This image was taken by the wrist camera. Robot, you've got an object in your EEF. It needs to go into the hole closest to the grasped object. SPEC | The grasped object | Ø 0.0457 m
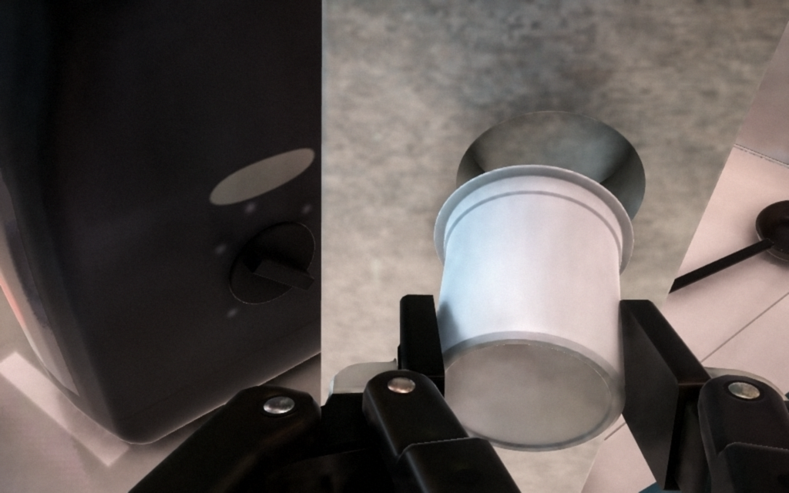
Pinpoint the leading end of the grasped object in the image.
(531, 239)

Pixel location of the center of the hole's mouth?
(548, 188)

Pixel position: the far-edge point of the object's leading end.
(530, 305)

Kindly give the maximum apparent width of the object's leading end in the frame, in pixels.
198 px

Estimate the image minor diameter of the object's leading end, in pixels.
144 px

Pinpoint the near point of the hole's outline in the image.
(551, 110)

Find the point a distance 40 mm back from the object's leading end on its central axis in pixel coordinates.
(524, 375)

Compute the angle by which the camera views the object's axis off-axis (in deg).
42.7°

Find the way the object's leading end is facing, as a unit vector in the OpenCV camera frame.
[0.15, -0.68, 0.71]

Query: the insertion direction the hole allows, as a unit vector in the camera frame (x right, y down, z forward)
[0.15, -0.68, 0.72]

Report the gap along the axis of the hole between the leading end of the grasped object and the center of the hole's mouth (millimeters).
19 mm

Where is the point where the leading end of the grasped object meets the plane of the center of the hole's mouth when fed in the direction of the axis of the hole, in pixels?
(533, 187)

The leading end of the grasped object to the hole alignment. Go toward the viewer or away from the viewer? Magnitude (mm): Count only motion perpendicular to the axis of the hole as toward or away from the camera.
0 mm
